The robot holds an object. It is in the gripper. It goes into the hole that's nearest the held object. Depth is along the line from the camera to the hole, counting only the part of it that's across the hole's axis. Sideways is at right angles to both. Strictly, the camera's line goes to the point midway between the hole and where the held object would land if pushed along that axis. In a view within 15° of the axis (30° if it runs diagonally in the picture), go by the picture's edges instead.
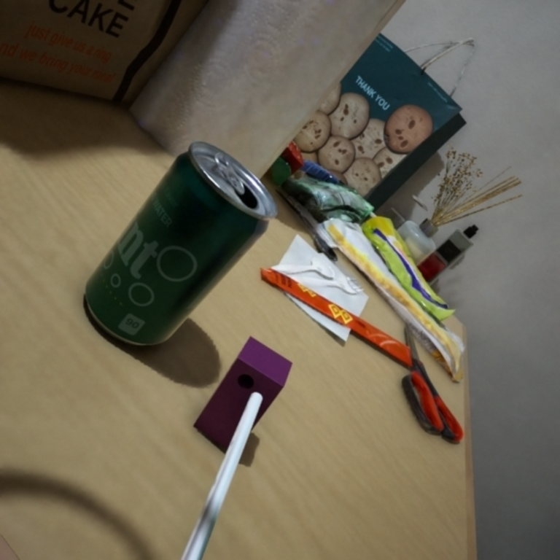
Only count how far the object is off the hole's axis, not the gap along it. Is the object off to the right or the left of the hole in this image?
The right
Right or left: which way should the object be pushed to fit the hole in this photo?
It should be pushed to the left.
